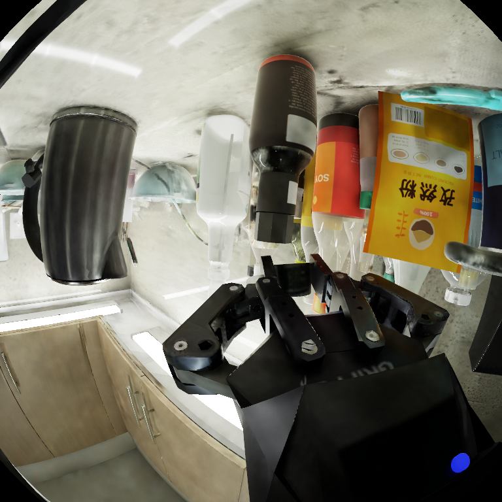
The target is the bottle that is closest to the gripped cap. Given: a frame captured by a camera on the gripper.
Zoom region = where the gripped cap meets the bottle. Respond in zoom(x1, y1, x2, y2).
zoom(220, 170, 360, 310)
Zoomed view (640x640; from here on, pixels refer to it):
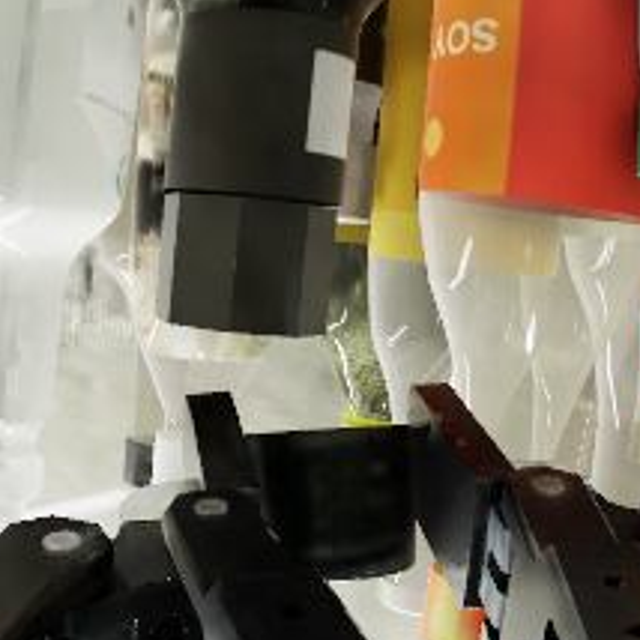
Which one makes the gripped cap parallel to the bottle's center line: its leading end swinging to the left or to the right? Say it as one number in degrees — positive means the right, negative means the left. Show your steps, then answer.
Leading end at (314, 430)
20 mm back along its center line: (320, 547)
If it were straight, that would be at (300, 542)
The difference has a component of 19.4 px to the right
At about 5.78 px/mm, that's 19.4 / 5.78 = 3.4 mm
Its rear end leans asin(3.4 / 20) = 10° that way, so its leading end points to the left
Final answer: 10
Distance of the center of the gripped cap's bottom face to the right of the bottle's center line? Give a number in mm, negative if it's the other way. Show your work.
Leading end at (314, 430), bottle at (239, 326)
Gap along the axis ≈ 16.6 mm
Pushed straight on, it lands at (325, 333)
Its miss has a component of 86.2 px to the right
Scale that way ≈ 5.99 px/mm
Offset = 86.2 / 5.99 = 14.4 mm
Final answer: 14.4
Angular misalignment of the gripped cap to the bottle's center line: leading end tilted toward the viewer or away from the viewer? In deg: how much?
11° away
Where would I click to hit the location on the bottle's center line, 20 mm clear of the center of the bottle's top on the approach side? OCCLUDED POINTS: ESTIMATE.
(227, 444)
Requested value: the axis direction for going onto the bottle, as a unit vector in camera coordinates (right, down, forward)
[0.08, -0.99, -0.14]
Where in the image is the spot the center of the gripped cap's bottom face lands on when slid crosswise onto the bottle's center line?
(229, 424)
